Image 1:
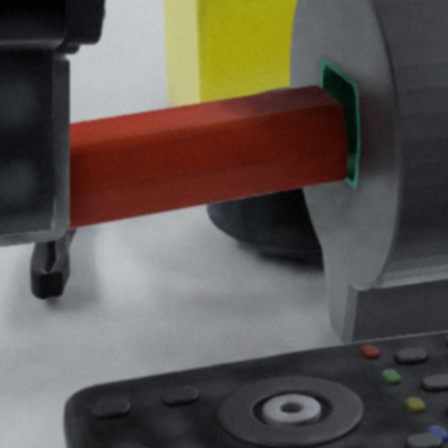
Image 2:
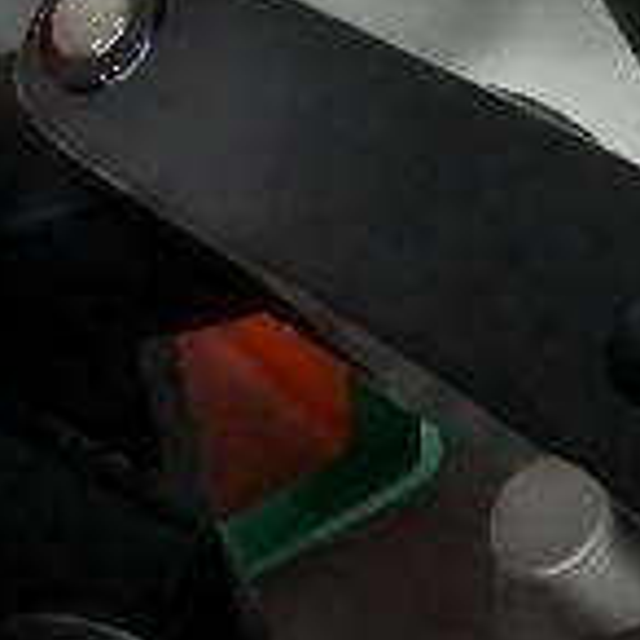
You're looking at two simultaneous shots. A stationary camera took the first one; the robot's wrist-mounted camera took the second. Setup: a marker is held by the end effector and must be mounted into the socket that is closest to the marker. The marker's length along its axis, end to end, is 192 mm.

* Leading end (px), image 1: (332, 131)
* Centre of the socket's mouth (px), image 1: (338, 122)
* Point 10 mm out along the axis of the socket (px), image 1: (294, 126)
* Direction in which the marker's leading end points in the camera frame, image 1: [0.91, -0.18, 0.37]
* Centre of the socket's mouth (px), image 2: (297, 429)
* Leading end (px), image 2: (253, 424)
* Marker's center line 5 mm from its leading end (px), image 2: (221, 398)
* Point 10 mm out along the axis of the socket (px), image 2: (236, 380)
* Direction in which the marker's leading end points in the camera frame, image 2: [0.62, 0.62, 0.48]
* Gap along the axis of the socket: 2.5 mm
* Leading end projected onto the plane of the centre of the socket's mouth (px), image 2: (268, 436)
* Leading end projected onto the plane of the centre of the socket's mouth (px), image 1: (343, 130)
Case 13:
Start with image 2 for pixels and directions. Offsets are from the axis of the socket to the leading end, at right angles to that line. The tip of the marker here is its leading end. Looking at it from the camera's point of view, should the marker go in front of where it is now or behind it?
front
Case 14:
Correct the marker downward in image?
No
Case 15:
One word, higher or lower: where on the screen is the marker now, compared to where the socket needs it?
lower
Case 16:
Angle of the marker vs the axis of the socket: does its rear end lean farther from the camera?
Yes
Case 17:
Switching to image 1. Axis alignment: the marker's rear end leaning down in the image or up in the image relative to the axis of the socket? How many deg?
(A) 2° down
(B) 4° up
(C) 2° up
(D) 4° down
D
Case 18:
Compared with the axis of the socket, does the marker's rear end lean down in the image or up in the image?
Down
